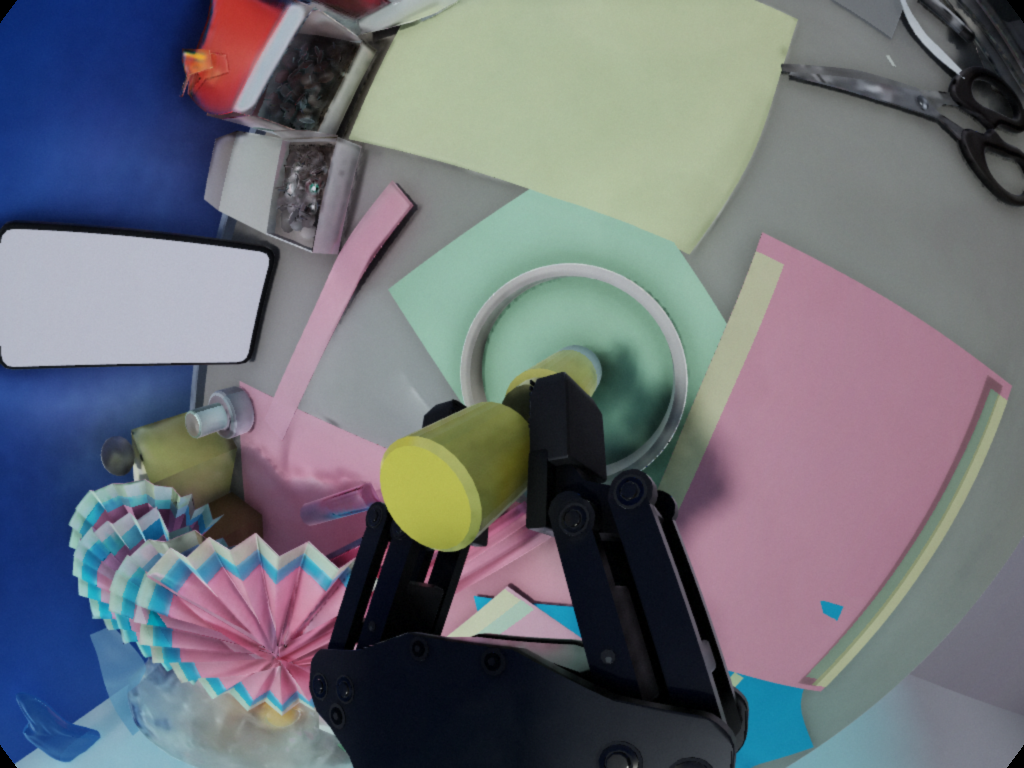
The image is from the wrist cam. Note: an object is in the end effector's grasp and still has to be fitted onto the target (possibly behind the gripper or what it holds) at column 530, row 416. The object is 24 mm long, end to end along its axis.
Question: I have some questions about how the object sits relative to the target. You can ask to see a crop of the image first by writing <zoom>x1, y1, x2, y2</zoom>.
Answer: <zoom>400, 320, 620, 540</zoom>
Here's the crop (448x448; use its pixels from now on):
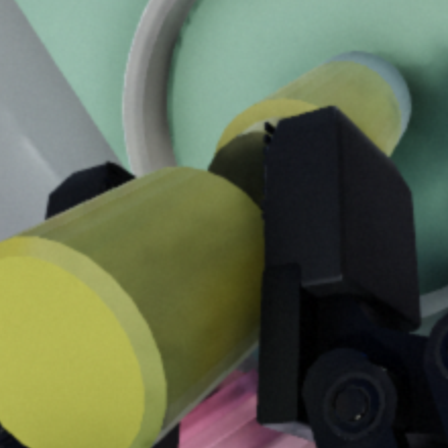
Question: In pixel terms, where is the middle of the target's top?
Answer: (266, 196)
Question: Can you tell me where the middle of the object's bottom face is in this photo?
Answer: (191, 266)
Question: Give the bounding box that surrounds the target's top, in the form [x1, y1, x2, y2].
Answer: [204, 131, 331, 258]
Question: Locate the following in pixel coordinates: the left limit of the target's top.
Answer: (203, 190)
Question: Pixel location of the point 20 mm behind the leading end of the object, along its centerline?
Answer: (74, 346)
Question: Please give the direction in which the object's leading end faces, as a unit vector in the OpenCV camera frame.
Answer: [0.45, -0.20, 0.87]
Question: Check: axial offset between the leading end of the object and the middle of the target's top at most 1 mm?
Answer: No
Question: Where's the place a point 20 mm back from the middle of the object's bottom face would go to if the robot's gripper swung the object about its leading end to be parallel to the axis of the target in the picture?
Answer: (105, 350)
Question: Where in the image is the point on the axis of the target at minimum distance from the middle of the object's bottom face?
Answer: (207, 255)
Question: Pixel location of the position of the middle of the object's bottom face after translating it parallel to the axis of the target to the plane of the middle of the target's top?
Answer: (253, 205)
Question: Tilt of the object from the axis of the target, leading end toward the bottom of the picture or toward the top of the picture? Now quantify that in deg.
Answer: Up, 0.8°
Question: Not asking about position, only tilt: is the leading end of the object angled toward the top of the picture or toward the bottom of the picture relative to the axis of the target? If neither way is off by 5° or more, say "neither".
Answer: neither
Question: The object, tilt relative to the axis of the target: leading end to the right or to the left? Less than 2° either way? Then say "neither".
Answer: Right
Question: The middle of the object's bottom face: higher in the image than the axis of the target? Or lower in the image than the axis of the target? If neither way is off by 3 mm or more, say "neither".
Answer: neither
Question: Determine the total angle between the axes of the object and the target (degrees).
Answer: 8.6°
